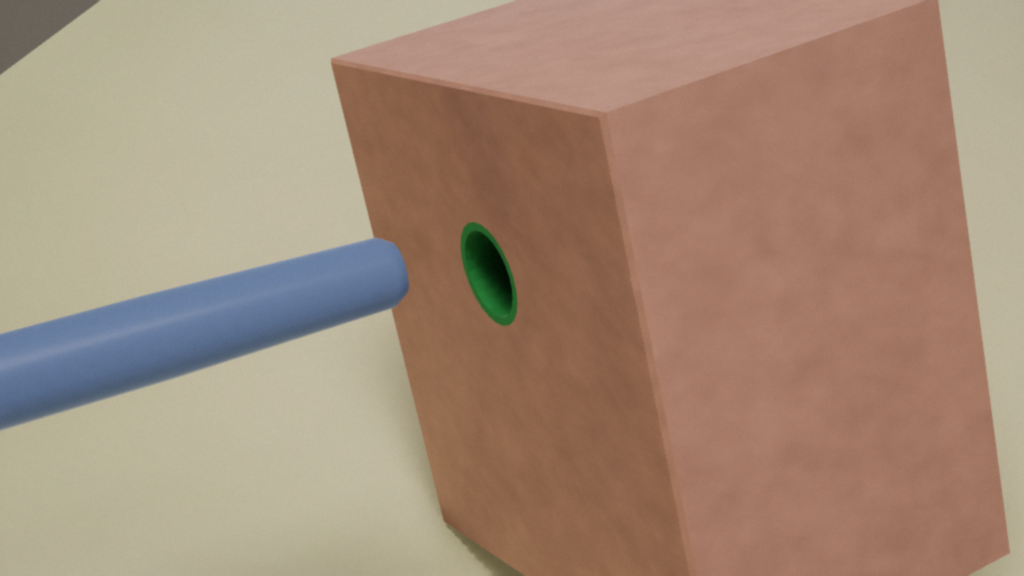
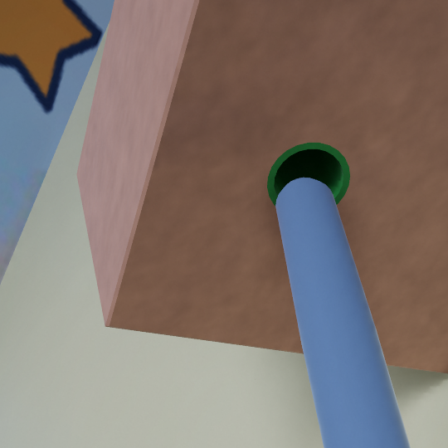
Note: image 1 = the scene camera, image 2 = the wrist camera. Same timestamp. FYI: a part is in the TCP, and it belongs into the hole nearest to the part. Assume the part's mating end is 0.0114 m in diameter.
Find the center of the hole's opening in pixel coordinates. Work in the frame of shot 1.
(488,274)
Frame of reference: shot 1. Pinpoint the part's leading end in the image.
(397,268)
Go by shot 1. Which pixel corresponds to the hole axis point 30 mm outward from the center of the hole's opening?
(302,345)
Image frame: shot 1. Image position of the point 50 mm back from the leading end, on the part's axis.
(36,371)
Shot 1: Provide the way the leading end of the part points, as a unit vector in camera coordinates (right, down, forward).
[0.89, -0.27, 0.36]
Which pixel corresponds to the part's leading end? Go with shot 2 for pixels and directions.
(303,196)
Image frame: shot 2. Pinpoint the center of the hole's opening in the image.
(309,181)
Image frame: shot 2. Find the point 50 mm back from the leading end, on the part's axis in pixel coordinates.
(359,420)
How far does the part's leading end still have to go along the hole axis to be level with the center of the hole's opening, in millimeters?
16.0 mm
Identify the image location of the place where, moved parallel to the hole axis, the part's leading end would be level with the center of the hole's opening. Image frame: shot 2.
(281,143)
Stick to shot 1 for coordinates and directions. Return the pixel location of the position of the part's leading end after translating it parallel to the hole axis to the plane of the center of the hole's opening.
(496,231)
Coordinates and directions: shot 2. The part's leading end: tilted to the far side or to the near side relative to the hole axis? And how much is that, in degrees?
near side, 1 deg
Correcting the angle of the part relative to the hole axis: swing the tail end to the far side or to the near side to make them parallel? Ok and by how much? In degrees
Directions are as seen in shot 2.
near side, 1 deg
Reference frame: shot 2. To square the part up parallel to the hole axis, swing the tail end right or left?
right
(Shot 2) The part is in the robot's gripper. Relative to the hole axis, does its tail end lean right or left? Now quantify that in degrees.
left, 5 deg
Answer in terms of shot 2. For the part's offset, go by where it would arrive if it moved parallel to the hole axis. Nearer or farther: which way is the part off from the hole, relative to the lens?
Nearer
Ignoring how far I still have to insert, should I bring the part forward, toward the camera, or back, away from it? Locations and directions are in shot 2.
I should bring it back.
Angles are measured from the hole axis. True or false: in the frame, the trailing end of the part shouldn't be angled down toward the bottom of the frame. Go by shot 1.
False
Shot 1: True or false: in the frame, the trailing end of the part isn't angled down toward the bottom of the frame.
True
